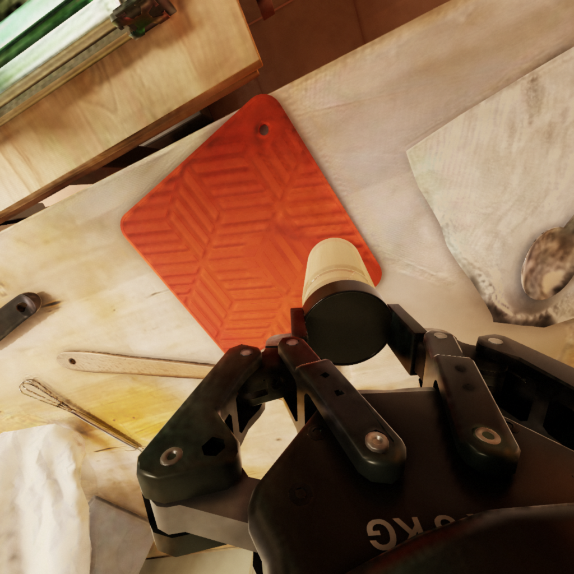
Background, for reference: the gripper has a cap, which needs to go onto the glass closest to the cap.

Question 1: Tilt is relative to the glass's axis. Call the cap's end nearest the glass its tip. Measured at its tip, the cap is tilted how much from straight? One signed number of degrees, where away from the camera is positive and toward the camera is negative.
-7.5°
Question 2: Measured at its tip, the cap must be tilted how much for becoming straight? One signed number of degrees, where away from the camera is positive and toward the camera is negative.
+7.5°
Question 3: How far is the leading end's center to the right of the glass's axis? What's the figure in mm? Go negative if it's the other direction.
0.8
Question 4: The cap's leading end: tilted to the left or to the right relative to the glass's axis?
left
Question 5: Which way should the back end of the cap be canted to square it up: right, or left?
It should be canted left.
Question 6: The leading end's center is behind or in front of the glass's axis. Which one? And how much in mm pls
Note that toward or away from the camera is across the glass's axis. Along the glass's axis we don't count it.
behind, 0.4 mm
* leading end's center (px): (342, 318)
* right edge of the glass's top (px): (379, 307)
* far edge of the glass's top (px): (345, 344)
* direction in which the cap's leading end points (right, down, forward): [-0.02, -0.46, 0.89]
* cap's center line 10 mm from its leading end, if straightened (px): (344, 327)
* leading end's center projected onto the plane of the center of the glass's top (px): (342, 312)
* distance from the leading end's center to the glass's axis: 0.9 mm
